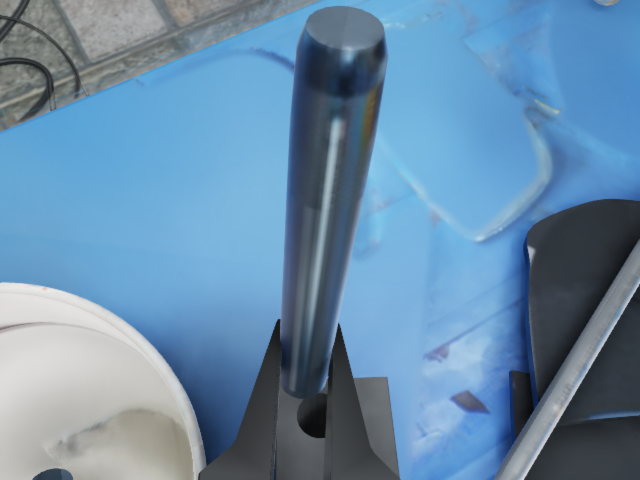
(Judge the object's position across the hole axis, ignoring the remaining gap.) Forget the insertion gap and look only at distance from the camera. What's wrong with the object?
Too close to the camera.

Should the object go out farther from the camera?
Yes

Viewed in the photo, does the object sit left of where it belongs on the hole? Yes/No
Yes

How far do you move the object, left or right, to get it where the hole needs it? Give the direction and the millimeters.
4.2 mm right

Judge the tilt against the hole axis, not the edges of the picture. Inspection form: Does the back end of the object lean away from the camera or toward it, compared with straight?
The back end leans 2° toward the camera.

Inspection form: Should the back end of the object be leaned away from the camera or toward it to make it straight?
The back end should be leaned 2° away from the camera.

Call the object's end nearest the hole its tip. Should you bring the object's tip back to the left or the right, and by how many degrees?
The right, 4°
